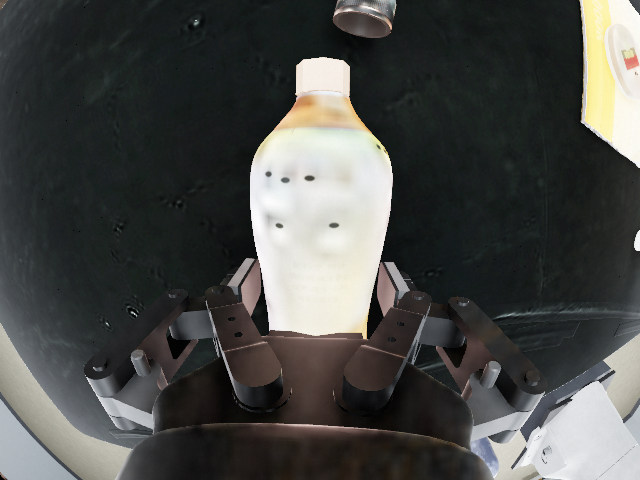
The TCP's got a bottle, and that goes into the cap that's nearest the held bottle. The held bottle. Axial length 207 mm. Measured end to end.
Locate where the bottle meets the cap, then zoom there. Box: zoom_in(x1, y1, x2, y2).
zoom_in(180, 0, 520, 340)
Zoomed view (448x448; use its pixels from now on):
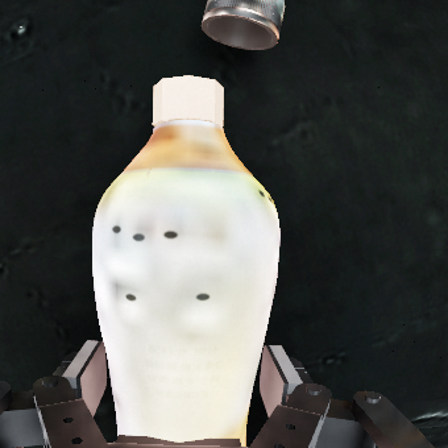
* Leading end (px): x=188, y=86
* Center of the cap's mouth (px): x=239, y=33
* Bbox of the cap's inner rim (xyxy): [207, 17, 272, 47]
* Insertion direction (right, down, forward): [0.21, -0.93, -0.31]
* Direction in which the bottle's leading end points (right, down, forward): [0.02, -0.95, -0.31]
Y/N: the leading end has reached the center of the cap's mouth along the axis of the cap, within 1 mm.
No
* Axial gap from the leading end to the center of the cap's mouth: 30.9 mm
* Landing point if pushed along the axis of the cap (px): x=206, y=16
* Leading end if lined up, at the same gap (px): x=224, y=100
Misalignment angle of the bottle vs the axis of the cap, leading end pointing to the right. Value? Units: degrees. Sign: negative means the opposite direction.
-11
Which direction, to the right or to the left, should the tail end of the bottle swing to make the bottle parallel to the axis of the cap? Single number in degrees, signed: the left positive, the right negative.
11
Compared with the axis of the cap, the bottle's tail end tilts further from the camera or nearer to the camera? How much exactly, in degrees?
Nearer, 1°
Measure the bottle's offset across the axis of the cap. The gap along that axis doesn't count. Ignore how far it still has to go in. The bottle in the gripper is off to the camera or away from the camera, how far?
To the camera, 8.4 mm.
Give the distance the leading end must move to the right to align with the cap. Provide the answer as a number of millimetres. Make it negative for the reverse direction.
14.0
